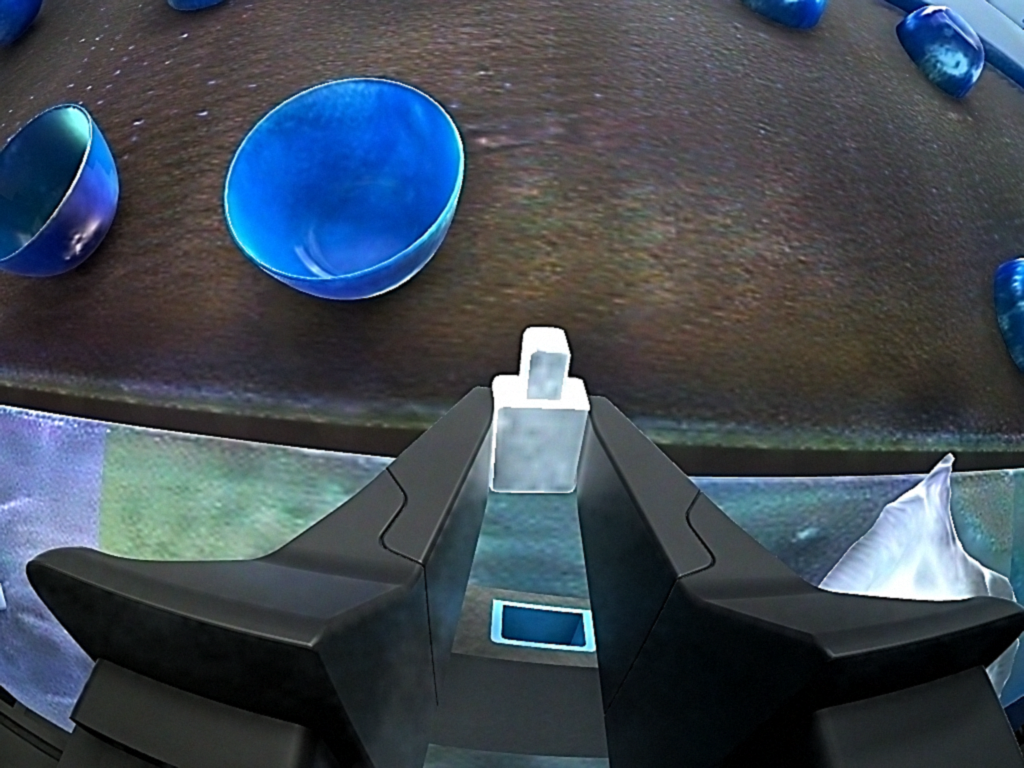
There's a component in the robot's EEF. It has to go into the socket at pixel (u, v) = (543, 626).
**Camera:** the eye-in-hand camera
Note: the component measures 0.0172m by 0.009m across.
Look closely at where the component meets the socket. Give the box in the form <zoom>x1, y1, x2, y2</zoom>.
<zoom>230, 258, 740, 768</zoom>
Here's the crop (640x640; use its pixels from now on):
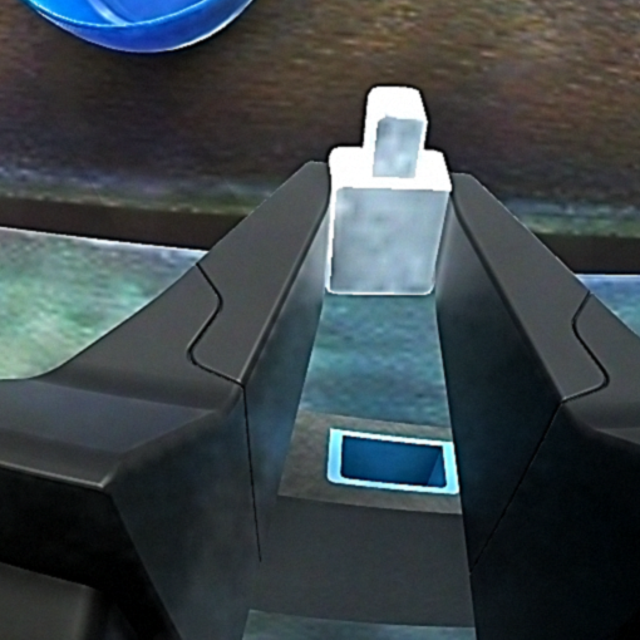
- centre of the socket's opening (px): (393, 461)
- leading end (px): (377, 277)
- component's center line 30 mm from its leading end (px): (397, 114)
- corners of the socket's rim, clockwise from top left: (342, 434), (442, 445), (447, 488), (340, 477)
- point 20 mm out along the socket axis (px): (420, 379)
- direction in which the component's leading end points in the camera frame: [-0.07, 0.84, 0.54]
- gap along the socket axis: 29 mm
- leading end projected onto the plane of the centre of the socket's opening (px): (347, 404)
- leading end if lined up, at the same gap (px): (434, 333)
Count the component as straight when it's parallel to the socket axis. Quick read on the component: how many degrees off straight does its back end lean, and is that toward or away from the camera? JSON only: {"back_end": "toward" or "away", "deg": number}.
{"back_end": "toward", "deg": 11}
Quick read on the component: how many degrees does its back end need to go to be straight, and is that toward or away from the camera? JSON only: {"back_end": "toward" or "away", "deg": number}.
{"back_end": "away", "deg": 11}
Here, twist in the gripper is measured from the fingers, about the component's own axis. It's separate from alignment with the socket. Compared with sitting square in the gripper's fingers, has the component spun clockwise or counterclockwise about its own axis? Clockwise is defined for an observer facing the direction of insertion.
counterclockwise
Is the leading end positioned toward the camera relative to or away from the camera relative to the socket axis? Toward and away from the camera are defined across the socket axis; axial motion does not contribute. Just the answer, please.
away
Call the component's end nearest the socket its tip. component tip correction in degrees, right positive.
-3
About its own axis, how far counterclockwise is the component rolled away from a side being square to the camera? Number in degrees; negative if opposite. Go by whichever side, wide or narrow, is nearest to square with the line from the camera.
9
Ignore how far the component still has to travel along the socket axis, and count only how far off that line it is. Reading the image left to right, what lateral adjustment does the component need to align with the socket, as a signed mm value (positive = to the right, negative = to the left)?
+11 mm
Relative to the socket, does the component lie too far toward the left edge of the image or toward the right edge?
It lies too far toward the left edge.
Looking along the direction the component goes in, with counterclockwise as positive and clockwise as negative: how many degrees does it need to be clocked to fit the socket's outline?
-5°
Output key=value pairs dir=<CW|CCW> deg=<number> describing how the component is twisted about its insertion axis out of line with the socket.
dir=CCW deg=5
